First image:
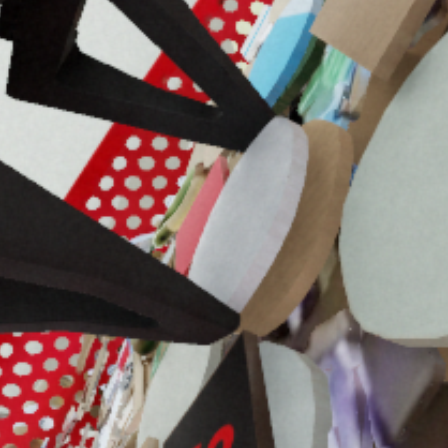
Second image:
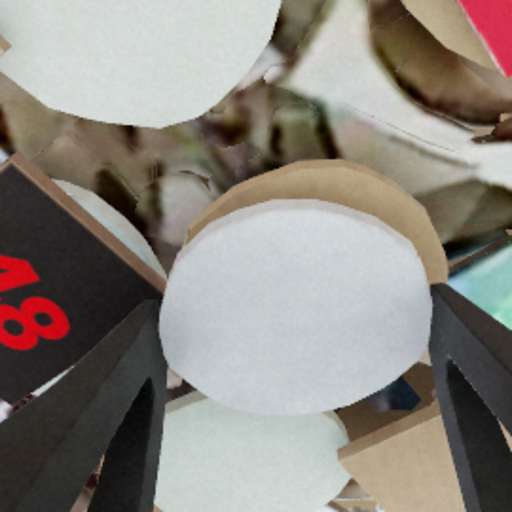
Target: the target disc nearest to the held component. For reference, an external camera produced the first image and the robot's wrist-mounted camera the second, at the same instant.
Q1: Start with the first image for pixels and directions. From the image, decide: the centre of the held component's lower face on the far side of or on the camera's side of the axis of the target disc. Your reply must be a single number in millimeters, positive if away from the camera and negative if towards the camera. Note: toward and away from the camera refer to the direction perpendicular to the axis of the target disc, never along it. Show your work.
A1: The first image: leading end at [248, 223], target disc at [272, 224]
The second image: leading end at [296, 315], target disc at [309, 291]
Let g be the gap along the axis, d the offset away from the first image's camera, and s the offset downward in the first image
s ≈ 2.3 mm
In the first image it looks 5.1 mm out along the axis: 0.95 g + 0.32 d = 5.1
In the second image it looks 4.3 mm out along the axis: 0.64 g - 0.59 d - 0.5 s = 4.3
Solving: g = 6.2 mm, d = -2.5 mm
Final answer: -2.5
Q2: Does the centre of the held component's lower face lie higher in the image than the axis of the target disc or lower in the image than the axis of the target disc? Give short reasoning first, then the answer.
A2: Leading end at [248, 223], target disc at [272, 224]
Gap along the axis ≈ 6.3 mm
Pushed straight on, it lands at [271, 234]
Its miss has a component of 9.3 px down in the image
Scale that way ≈ 4.12 px/mm
Offset = 9.3 / 4.12 = 2.3 mm
Final answer: lower
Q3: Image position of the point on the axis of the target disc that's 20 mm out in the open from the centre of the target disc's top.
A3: [199, 190]
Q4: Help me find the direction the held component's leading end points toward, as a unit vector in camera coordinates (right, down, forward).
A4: [0.90, 0.41, 0.15]
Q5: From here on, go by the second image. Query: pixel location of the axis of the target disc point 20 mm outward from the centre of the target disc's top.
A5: [318, 362]
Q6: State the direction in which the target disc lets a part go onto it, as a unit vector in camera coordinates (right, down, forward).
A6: [-0.04, -0.51, 0.86]
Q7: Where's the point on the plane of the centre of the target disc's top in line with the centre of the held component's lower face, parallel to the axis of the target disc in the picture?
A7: [294, 295]
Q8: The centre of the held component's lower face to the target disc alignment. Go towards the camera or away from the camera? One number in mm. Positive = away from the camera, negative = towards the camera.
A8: -0.5
